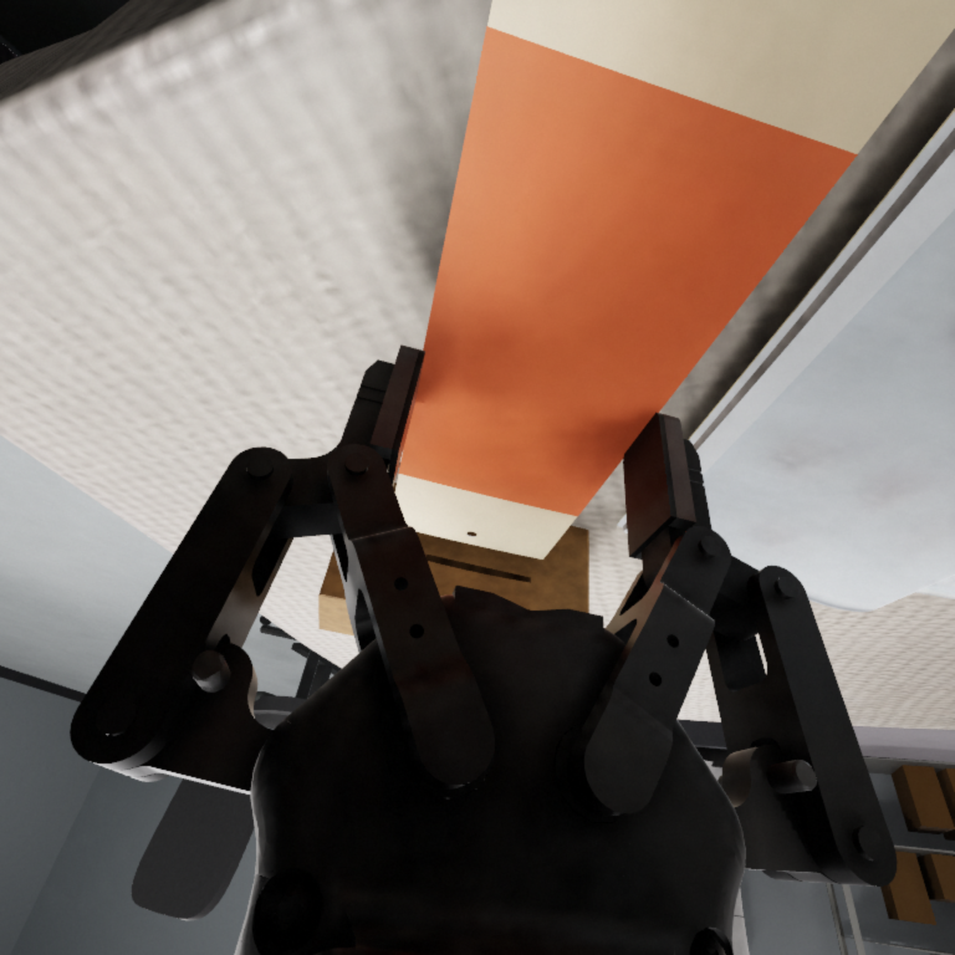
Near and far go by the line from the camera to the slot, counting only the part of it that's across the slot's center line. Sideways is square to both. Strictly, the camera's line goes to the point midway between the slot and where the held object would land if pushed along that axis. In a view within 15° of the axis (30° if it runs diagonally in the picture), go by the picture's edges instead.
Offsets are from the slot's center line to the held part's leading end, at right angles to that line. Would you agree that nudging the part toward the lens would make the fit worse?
No
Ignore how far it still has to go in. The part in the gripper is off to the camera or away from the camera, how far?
Away from the camera, 3.0 mm.
